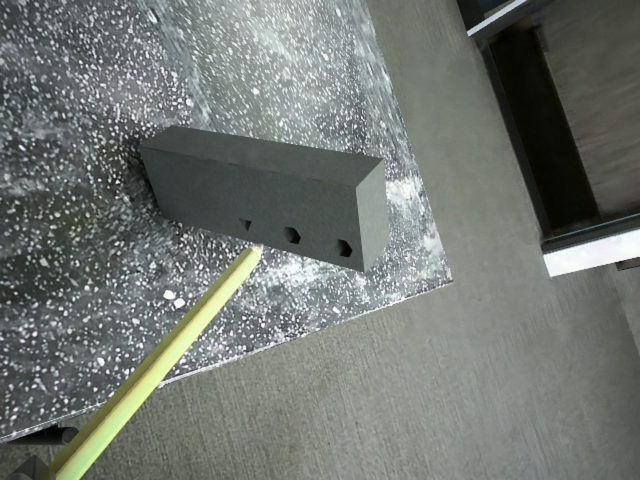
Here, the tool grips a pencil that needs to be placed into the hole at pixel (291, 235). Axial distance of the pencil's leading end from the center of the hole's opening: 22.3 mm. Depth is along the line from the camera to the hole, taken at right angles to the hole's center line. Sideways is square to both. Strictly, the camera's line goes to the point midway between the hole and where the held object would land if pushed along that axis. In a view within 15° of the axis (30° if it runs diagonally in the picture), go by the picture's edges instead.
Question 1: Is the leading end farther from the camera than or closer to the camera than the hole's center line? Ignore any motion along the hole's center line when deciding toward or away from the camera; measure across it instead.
closer
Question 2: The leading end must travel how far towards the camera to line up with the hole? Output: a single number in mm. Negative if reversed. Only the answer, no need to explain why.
-8.1
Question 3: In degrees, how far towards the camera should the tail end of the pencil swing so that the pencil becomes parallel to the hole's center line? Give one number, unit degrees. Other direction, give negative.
-15
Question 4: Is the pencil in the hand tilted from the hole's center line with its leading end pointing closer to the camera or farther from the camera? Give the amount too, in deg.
farther, 15°
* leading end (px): (261, 244)
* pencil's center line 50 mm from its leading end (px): (204, 310)
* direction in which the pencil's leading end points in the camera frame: [0.32, -0.46, 0.83]
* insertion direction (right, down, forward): [0.51, -0.55, 0.66]
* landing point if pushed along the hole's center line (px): (289, 217)
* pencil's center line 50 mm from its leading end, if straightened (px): (183, 319)
